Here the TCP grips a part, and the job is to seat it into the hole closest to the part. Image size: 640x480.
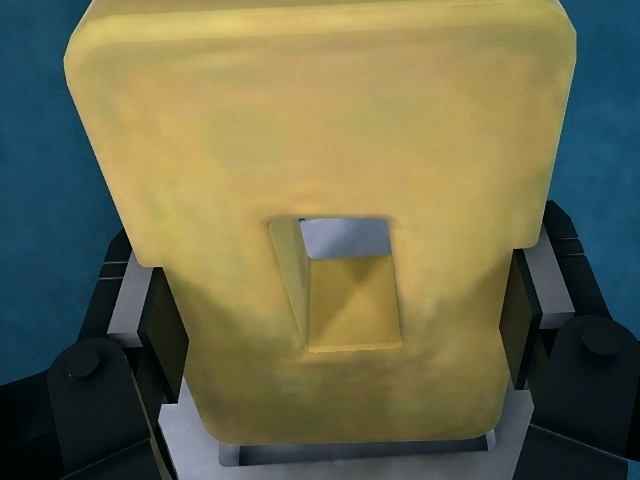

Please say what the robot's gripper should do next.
Swing the part's back end 8° to the left and 8° nearer to the camera, pivoting on its leading end. Then guide it straight in.

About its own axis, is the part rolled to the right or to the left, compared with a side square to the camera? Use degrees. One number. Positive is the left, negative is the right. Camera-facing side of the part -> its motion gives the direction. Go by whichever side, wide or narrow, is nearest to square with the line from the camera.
1

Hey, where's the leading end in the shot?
[347, 395]

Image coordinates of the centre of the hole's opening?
[351, 402]

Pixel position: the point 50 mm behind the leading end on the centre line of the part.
[342, 268]

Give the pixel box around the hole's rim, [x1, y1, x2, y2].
[217, 341, 497, 467]

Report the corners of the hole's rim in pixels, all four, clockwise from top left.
[225, 362], [478, 341], [497, 450], [217, 467]

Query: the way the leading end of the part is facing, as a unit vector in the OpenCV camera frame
[0.05, 0.71, 0.70]

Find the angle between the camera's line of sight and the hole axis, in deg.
22°

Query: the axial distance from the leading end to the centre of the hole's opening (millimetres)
6 mm

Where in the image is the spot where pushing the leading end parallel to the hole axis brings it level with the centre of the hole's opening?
[350, 403]

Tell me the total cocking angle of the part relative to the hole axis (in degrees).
11°
